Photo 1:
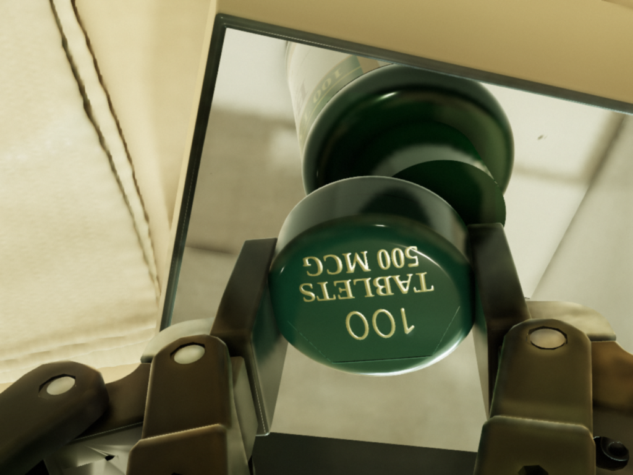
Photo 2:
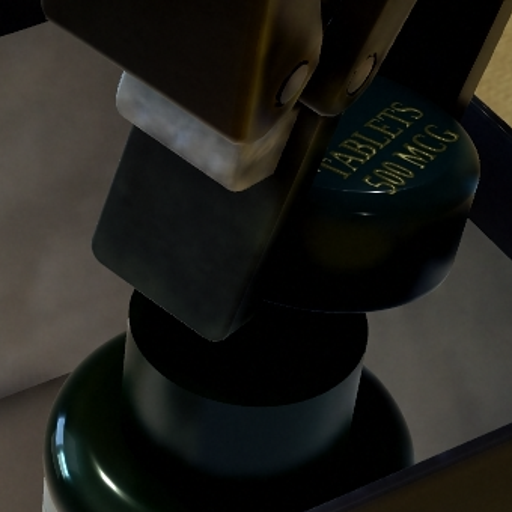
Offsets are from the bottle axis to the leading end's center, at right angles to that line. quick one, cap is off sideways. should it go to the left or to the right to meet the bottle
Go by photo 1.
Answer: to the right
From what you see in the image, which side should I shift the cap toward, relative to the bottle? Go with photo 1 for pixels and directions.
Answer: The right
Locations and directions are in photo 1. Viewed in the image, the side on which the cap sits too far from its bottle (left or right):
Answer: Left
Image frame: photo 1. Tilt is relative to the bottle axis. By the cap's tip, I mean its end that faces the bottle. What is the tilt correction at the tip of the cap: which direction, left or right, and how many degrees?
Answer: Left, 12°
